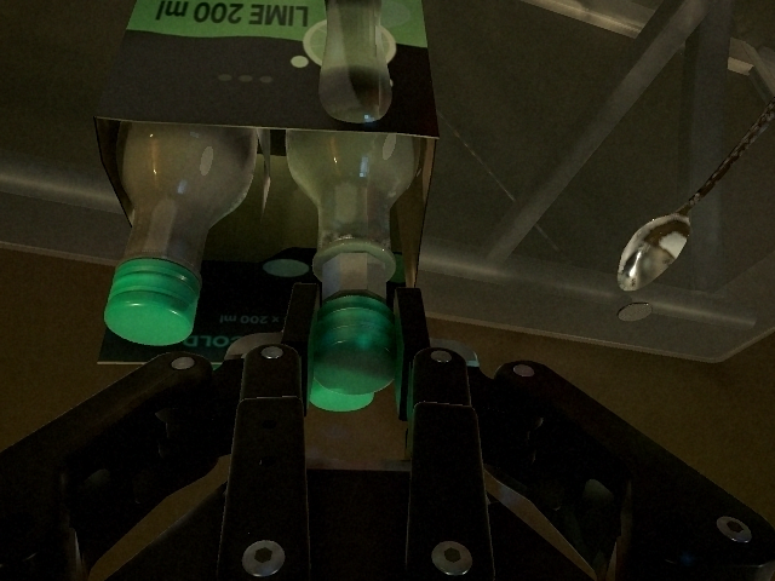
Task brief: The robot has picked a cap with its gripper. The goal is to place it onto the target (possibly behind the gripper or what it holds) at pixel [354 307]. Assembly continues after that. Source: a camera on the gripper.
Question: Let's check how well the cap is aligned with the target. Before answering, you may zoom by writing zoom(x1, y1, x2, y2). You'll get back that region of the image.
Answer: zoom(280, 250, 450, 420)
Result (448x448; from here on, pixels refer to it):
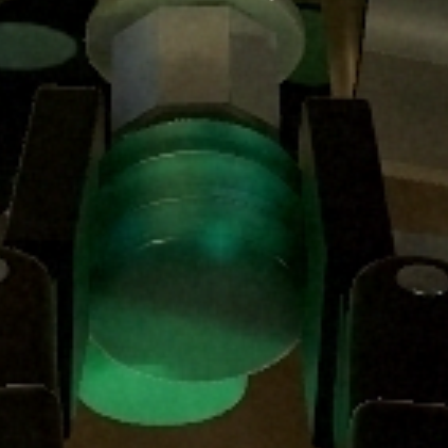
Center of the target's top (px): (196, 150)
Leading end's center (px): (196, 201)
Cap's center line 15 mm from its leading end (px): (196, 303)
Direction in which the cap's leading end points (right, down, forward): [-0.04, -0.67, 0.74]
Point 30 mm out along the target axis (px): (196, 399)
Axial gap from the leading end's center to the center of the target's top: 5.4 mm
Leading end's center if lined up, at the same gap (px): (196, 192)
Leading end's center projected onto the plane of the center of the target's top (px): (196, 159)
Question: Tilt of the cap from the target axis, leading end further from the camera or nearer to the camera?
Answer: Further
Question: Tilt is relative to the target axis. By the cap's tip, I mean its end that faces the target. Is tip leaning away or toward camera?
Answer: away
